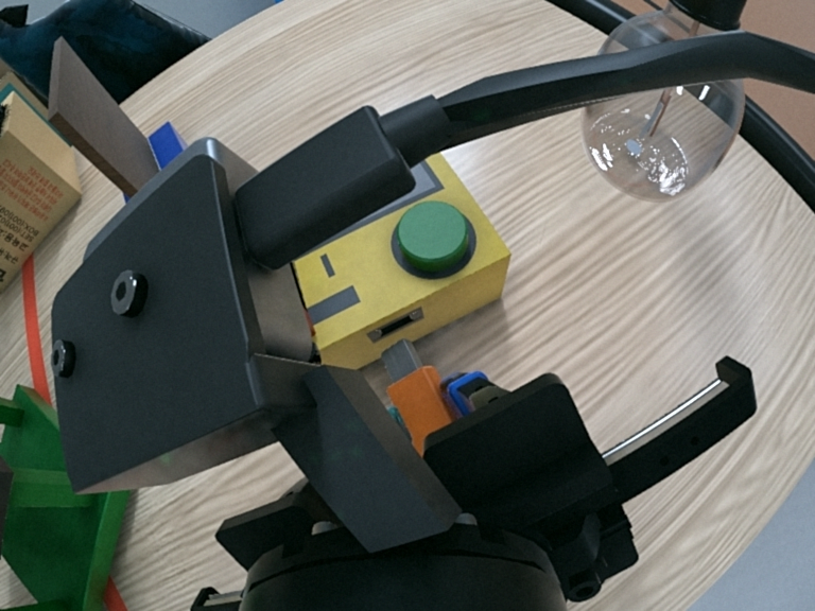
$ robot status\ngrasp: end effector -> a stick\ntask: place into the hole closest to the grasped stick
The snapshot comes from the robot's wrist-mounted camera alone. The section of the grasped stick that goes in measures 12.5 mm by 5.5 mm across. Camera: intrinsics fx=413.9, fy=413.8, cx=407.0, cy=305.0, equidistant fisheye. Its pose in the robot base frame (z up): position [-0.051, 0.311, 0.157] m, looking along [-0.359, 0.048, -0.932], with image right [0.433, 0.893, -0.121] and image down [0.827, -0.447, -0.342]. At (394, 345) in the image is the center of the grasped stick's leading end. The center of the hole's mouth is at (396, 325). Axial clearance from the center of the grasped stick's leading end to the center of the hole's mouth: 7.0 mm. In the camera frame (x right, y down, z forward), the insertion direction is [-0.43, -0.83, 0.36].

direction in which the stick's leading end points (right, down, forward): [-0.42, -0.84, 0.33]
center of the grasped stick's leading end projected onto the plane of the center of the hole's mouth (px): (386, 330)
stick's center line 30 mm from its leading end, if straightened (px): (427, 413)
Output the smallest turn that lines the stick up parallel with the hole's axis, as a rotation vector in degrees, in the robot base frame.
[0, -2, 1]
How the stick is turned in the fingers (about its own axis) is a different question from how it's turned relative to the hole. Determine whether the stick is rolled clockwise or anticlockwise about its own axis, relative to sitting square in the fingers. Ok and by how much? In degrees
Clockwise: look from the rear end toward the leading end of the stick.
anticlockwise, 14 degrees
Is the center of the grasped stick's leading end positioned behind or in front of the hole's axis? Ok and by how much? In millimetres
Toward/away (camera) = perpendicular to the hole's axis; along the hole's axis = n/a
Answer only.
behind, 0.1 mm
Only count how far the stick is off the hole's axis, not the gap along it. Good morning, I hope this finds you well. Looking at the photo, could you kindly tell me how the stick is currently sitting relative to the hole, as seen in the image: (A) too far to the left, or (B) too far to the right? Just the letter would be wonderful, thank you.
A
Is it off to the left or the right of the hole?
left
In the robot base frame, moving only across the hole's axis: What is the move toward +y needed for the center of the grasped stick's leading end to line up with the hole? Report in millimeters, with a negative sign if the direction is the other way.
4.2
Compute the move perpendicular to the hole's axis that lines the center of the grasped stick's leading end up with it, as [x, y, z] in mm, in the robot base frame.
[0.0, 4.2, 0.0]
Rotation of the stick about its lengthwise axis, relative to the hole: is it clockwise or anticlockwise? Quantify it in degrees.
anticlockwise, 27 degrees
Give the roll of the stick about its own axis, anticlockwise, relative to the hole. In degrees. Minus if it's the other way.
27
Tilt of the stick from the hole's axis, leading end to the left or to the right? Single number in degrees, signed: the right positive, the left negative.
1
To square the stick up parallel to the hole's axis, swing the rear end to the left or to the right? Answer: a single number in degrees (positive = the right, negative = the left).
1
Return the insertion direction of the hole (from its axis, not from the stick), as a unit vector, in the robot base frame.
[-1.00, 0.00, 0.00]
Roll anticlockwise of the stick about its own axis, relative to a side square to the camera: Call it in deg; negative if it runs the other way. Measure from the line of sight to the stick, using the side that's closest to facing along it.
28
